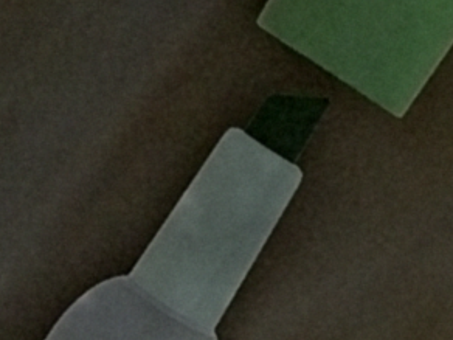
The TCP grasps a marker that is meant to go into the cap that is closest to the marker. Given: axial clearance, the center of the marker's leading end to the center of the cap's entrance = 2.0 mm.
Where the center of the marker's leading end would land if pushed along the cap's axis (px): (329,71)
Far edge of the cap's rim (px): (328,71)
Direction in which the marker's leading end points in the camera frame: [0.53, -0.82, -0.22]
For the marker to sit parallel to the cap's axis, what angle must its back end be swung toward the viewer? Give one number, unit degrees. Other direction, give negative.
-1
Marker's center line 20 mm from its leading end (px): (196,280)
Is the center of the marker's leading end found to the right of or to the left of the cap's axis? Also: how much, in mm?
Right, 0.1 mm
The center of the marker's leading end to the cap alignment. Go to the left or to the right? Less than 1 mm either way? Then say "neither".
neither
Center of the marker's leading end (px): (316,90)
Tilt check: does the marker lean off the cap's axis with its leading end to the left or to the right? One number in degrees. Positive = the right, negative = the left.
0
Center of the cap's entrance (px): (328,71)
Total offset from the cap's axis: 2.1 mm
